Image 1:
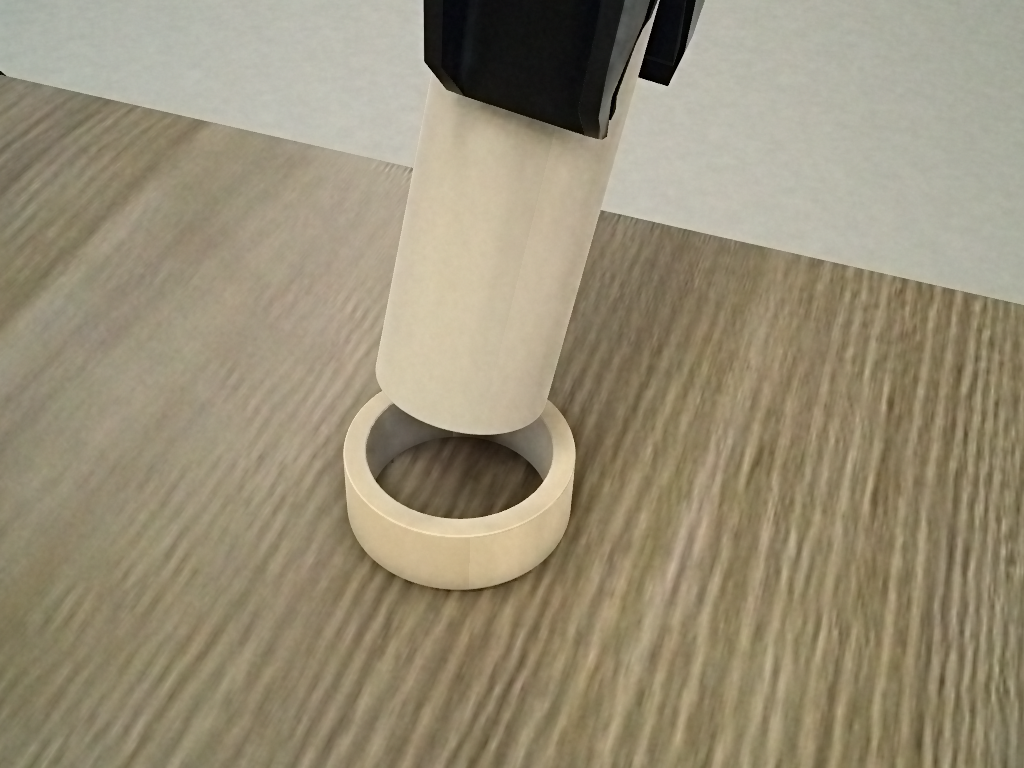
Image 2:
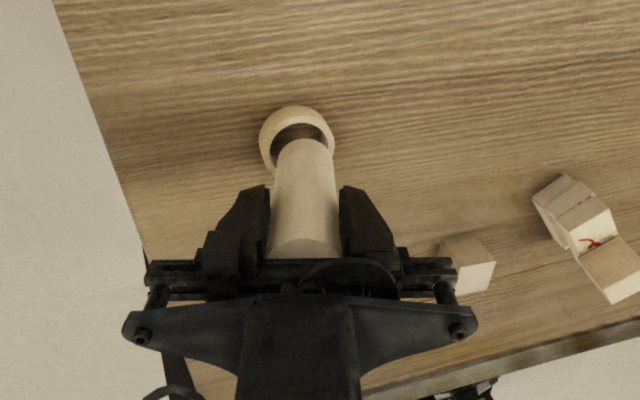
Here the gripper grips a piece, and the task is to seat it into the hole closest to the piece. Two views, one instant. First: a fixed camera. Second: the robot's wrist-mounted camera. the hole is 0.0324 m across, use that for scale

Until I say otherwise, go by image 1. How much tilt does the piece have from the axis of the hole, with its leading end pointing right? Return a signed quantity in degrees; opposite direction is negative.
-11

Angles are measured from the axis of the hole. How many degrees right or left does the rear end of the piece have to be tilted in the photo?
11° left.

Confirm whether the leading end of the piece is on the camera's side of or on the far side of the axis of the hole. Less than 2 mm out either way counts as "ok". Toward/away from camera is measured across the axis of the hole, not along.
ok

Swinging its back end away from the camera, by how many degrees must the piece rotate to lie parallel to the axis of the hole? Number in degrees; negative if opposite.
-10

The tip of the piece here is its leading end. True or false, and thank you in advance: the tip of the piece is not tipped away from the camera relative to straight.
True
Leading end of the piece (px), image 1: (461, 383)
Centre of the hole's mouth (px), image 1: (459, 446)
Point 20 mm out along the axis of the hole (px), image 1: (460, 362)
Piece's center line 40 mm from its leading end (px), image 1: (512, 164)
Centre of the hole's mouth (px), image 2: (299, 150)
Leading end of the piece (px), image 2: (305, 164)
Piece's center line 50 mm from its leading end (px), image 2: (304, 213)
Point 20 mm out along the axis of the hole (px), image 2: (307, 168)
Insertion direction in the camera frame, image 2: [-0.25, -0.56, 0.79]
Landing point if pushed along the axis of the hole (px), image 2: (299, 150)
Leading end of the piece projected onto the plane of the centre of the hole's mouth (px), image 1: (460, 446)

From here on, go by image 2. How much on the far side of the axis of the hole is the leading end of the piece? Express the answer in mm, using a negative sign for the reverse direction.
-0.2

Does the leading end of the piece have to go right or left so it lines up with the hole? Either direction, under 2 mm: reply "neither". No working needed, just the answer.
neither
